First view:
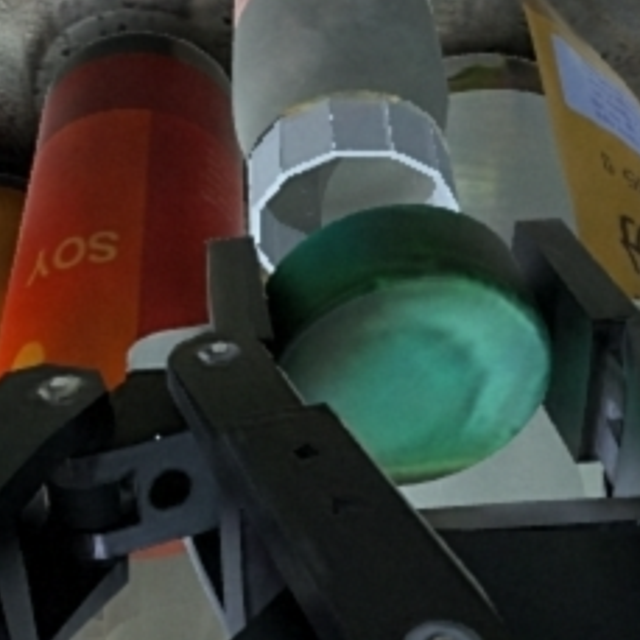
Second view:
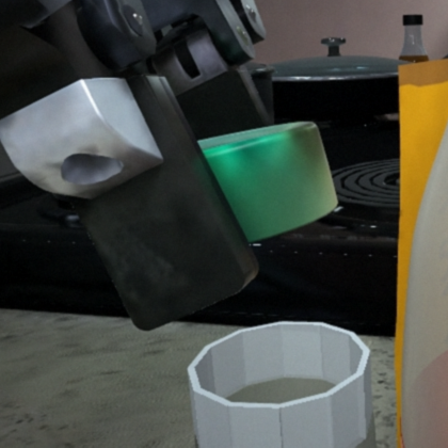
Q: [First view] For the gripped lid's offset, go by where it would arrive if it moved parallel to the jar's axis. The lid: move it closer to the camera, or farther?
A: Farther
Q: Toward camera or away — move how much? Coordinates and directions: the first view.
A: 7.4 mm away from the camera.
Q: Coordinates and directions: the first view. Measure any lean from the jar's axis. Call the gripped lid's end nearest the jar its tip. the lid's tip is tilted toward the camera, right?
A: no
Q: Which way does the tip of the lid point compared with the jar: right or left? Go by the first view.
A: Left
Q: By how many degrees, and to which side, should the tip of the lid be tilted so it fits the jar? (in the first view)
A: 5° to the right
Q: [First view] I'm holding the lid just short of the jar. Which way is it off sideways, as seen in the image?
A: Right.
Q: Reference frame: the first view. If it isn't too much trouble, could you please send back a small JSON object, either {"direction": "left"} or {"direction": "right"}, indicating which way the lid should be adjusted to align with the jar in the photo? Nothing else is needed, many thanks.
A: {"direction": "left"}
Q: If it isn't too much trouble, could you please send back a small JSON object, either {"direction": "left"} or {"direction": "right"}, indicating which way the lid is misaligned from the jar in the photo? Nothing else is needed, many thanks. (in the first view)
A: {"direction": "right"}
